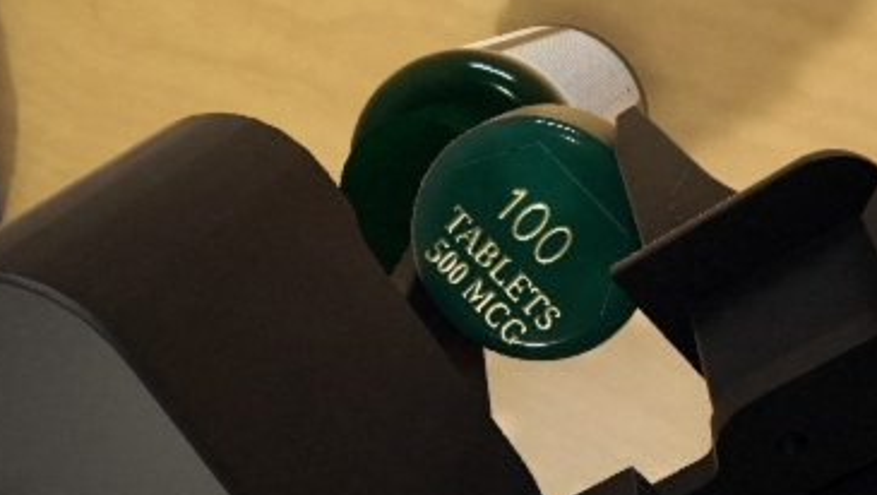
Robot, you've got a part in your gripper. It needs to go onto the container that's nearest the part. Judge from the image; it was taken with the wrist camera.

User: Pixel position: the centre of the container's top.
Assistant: (416, 201)
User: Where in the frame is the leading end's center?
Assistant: (553, 216)
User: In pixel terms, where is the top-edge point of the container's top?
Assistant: (415, 116)
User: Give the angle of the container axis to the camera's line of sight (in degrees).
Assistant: 25 degrees
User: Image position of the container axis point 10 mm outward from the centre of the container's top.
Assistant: (395, 214)
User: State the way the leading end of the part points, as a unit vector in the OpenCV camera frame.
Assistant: [0.24, -0.11, 0.96]
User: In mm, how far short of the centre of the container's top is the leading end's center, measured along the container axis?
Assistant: 4.5 mm
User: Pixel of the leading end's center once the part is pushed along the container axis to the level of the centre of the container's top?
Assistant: (560, 210)
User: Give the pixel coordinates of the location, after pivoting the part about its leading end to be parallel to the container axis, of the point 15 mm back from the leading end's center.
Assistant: (529, 238)
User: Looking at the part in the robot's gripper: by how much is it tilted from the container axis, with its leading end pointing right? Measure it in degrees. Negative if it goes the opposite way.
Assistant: -1
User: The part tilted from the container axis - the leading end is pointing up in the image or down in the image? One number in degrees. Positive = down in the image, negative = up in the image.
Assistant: 0
